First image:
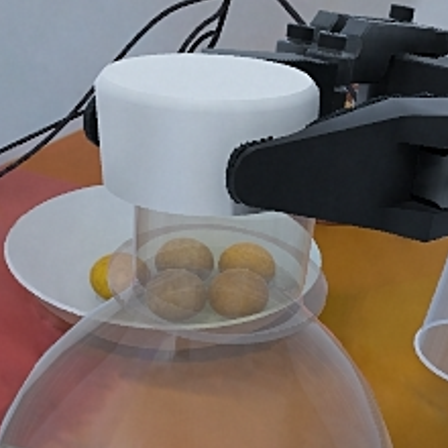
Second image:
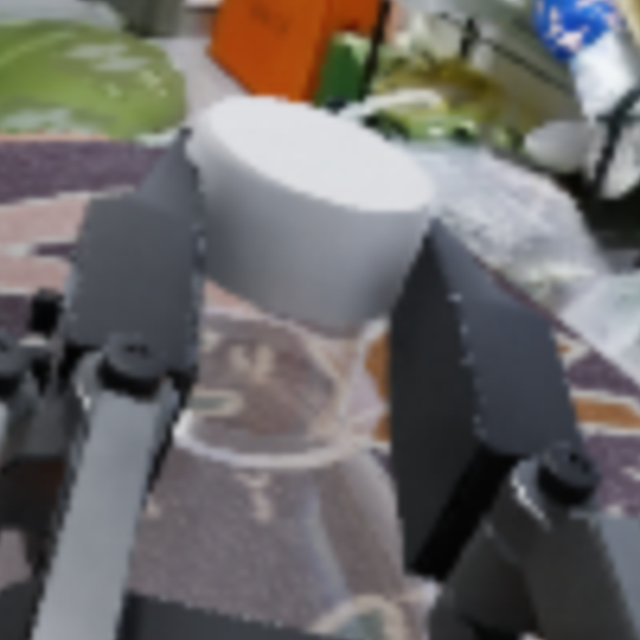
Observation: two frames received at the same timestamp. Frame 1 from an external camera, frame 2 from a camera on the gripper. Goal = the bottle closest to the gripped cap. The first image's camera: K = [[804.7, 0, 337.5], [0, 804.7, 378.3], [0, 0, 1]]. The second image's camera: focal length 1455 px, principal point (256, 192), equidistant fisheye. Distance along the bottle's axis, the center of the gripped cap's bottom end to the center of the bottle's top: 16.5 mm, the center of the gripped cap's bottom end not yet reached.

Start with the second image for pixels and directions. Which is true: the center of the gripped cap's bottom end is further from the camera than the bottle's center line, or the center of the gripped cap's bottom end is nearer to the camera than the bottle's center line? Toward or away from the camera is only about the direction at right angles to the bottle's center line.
Further

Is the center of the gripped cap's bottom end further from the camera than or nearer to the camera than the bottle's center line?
Further

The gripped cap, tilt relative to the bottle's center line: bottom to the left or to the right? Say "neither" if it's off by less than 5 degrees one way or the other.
Left

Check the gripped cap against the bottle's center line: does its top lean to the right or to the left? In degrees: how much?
7 degrees right

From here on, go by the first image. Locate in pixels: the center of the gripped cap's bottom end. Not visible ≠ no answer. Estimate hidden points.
(210, 178)

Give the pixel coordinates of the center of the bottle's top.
(220, 268)

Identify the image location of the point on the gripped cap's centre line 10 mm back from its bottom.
(209, 112)

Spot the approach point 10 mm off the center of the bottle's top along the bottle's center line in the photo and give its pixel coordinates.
(225, 214)

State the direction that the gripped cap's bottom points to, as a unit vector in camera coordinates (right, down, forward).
[-0.07, 0.85, 0.53]

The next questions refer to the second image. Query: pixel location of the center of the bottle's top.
(249, 372)

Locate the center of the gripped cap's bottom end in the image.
(281, 255)

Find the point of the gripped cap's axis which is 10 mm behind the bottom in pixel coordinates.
(307, 188)

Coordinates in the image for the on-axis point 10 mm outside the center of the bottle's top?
(264, 308)

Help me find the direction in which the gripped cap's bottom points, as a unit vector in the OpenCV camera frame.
[-0.32, 0.86, 0.38]

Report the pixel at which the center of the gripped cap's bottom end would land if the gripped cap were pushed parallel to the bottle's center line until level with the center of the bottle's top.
(255, 361)

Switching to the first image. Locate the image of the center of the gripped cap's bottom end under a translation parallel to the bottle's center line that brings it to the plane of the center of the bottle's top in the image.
(203, 271)
